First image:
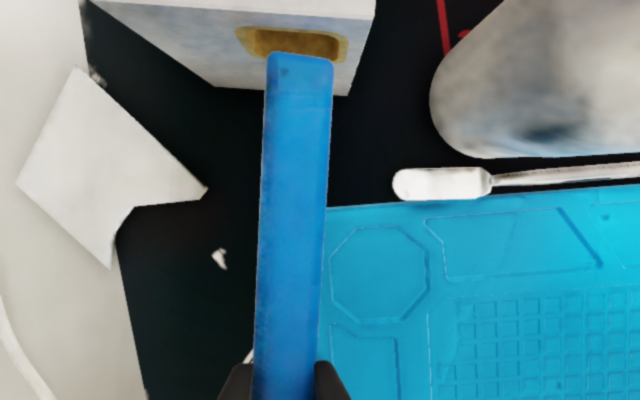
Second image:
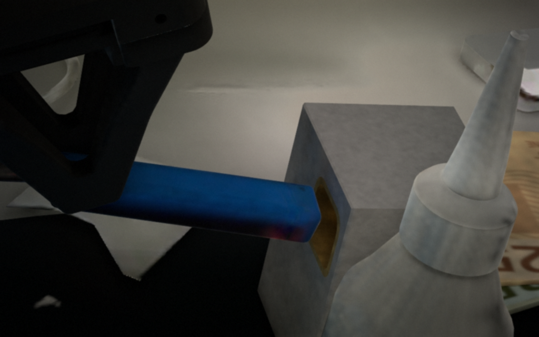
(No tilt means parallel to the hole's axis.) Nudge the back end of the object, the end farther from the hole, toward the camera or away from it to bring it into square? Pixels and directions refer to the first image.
Away from it
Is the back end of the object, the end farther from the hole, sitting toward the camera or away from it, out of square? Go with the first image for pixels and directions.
Toward the camera
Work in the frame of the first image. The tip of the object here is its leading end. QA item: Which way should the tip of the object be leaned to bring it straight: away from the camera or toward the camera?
The tip should be leaned 9° toward the camera.
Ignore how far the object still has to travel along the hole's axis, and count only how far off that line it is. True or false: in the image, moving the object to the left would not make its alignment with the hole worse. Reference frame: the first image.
True
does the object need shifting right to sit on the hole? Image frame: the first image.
no
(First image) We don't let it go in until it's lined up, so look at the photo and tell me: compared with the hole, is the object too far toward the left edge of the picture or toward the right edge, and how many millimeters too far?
Toward the right edge, 1.4 mm
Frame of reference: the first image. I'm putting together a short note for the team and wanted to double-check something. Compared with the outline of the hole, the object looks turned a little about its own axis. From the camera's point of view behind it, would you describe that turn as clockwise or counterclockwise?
Clockwise
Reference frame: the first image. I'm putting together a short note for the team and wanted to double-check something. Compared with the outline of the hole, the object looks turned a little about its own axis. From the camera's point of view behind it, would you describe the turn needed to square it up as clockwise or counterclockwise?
Counterclockwise
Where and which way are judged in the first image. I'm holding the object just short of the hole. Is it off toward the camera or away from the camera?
It's off toward the camera.
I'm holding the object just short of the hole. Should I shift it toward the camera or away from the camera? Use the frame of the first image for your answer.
I should shift it away from the camera.
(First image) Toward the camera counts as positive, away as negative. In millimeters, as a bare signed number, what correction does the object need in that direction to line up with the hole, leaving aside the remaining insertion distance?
-5.2
